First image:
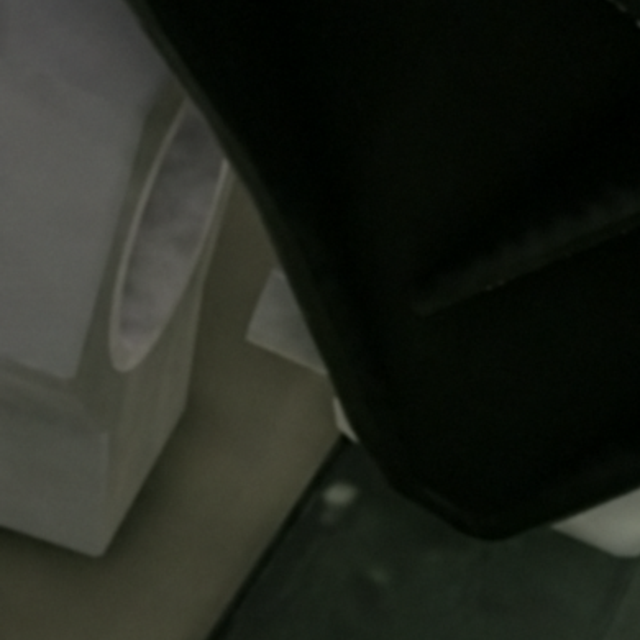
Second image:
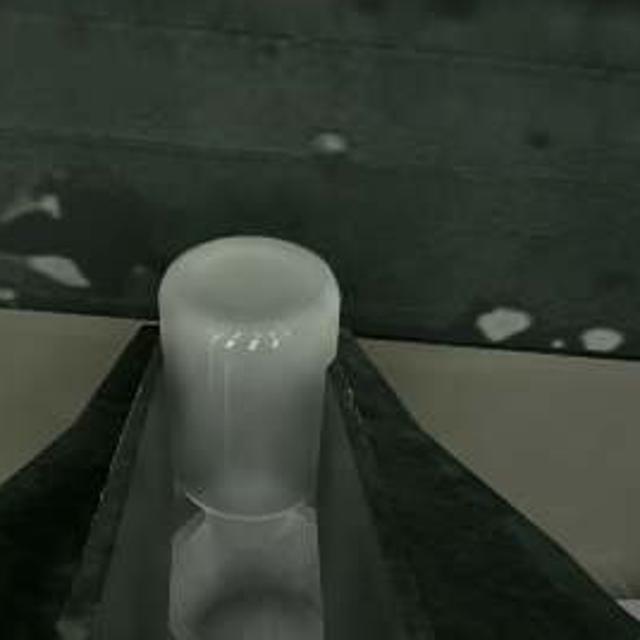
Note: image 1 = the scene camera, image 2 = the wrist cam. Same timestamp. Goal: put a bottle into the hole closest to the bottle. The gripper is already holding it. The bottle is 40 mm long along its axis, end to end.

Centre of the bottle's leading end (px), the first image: [274, 278]
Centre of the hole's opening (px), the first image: [177, 216]
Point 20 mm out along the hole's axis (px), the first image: [406, 302]
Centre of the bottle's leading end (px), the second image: [248, 512]
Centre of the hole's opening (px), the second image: [260, 579]
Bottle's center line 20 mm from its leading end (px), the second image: [249, 406]
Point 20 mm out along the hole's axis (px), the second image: [260, 494]
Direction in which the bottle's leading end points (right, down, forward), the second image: [0.02, 0.85, 0.53]
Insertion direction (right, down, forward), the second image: [0.04, 0.79, 0.62]
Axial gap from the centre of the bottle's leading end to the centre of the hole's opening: 8.3 mm
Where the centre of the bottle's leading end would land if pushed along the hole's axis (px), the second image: [249, 546]
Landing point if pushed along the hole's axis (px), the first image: [181, 243]
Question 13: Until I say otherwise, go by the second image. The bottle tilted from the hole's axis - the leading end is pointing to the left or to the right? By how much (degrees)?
1° left
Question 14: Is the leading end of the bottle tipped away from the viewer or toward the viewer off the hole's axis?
Toward
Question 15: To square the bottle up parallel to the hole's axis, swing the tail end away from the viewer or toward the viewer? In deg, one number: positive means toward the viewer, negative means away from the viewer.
6
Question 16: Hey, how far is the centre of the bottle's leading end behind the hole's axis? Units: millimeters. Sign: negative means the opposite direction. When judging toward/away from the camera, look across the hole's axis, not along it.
5.0
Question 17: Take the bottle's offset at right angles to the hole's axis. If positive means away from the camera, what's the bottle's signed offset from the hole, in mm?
+5.0 mm
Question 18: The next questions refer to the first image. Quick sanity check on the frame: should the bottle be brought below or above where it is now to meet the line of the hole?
Above
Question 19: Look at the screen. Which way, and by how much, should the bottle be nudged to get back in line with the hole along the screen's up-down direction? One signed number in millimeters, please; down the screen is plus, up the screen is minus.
-2.1 mm
